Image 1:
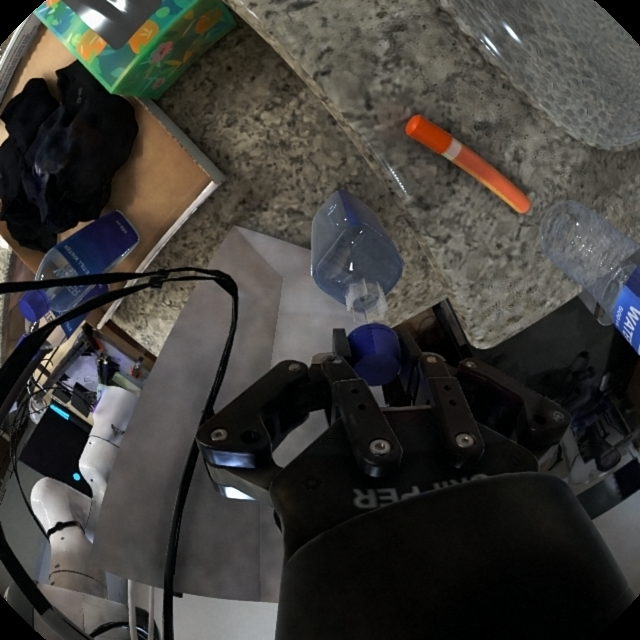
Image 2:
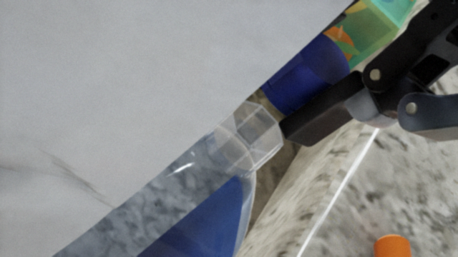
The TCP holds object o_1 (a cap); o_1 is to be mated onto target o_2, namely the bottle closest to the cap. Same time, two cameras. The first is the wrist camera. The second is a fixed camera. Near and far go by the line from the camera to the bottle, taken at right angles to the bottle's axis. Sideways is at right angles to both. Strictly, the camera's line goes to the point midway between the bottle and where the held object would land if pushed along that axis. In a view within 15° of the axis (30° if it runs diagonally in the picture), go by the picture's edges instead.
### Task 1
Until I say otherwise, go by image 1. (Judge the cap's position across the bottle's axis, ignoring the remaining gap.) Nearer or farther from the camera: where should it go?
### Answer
nearer
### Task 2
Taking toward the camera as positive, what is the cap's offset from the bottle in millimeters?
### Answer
-4.6 mm
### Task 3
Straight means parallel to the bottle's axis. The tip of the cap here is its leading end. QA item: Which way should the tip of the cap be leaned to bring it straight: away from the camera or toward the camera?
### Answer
The tip should be leaned 3° toward the camera.
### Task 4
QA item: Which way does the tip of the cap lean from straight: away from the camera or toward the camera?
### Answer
The tip leans 3° away from the camera.
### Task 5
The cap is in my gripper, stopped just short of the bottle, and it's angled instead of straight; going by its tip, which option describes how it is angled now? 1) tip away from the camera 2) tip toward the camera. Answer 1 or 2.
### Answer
1
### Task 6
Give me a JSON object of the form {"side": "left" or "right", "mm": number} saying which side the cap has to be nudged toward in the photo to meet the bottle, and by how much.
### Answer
{"side": "right", "mm": 2.4}
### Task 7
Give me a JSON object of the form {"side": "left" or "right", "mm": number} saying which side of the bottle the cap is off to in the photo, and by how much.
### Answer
{"side": "left", "mm": 2.4}
